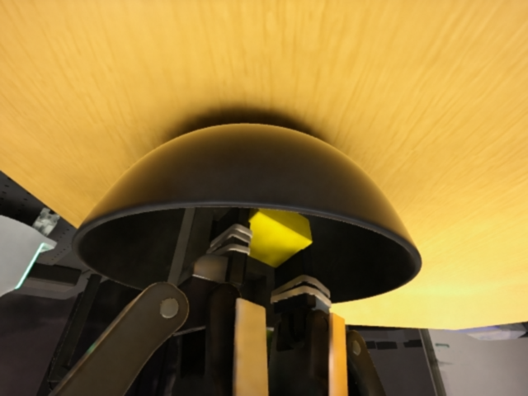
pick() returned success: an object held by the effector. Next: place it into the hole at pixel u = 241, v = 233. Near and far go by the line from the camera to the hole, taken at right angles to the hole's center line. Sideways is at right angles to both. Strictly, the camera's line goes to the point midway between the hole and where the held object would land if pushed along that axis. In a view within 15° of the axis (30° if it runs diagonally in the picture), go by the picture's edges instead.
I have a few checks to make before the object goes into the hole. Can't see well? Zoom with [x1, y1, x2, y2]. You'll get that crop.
[170, 200, 300, 330]
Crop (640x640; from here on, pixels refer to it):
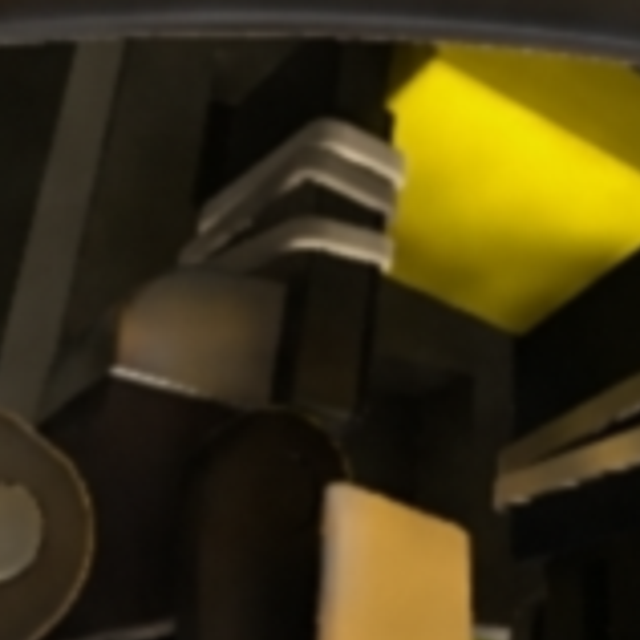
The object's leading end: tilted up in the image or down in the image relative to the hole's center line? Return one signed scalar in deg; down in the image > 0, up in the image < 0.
5
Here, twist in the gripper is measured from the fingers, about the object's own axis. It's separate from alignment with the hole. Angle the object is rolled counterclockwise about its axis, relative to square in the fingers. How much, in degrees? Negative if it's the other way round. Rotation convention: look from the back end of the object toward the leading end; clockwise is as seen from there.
-5
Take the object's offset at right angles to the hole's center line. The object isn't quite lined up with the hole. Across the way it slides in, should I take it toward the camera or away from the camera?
away
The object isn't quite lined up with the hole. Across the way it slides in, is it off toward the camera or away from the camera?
toward
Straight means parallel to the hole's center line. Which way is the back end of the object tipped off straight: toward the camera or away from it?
The back end is tipped away from the camera.
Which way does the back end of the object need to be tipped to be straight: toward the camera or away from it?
The back end needs to be tipped toward the camera.
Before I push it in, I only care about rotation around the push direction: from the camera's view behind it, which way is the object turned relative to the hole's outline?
Clockwise
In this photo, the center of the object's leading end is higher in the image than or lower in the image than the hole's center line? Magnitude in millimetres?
Lower, 8.7 mm
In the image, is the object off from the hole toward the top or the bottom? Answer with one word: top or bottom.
bottom
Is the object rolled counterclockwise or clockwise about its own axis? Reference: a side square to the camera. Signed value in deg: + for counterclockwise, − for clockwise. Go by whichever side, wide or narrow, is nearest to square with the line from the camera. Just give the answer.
36
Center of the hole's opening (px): (350, 167)
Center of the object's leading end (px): (403, 224)
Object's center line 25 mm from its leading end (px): (556, 97)
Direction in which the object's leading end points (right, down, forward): [-0.61, 0.59, 0.53]
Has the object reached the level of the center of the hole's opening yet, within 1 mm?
No
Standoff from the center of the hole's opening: 14.7 mm
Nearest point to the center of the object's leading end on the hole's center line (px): (409, 123)
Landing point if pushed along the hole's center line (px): (342, 262)
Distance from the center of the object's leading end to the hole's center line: 12.1 mm
